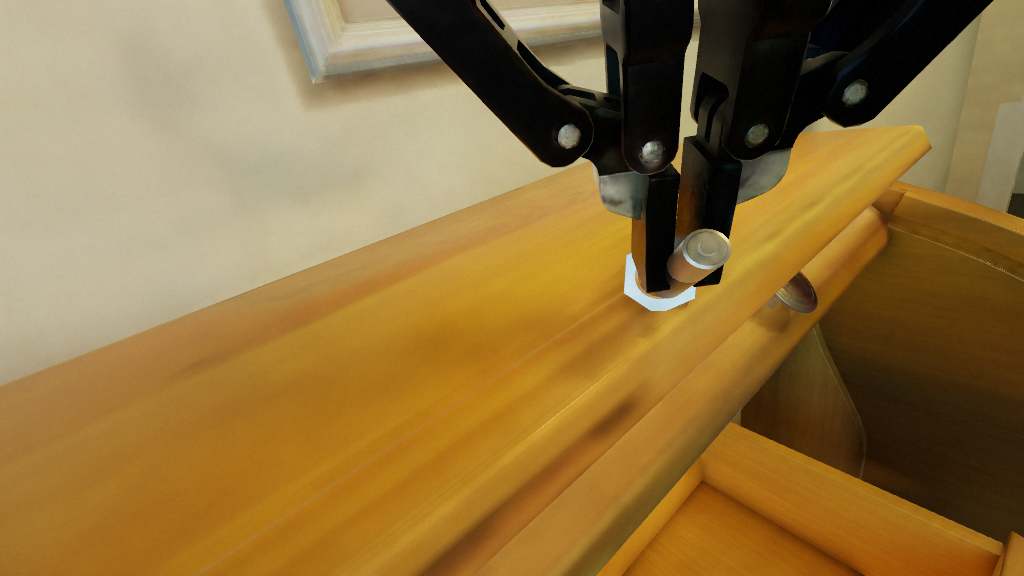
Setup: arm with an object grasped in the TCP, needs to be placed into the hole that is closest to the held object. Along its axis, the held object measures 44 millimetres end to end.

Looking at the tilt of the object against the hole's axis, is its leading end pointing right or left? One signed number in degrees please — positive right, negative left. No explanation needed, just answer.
-10.0

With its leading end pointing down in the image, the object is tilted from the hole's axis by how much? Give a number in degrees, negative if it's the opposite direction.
14.9

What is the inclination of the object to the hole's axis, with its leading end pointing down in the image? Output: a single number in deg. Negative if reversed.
14.9

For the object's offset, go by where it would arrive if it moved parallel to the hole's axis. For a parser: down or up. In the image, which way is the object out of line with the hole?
down

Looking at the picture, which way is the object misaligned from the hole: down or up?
Down
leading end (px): x=666, y=284
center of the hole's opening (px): x=659, y=276
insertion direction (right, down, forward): [0.33, -0.07, 0.94]
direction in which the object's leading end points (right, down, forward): [0.15, 0.19, 0.97]
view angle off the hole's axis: 2.5°
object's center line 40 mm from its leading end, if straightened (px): x=670, y=294
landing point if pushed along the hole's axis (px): x=666, y=283
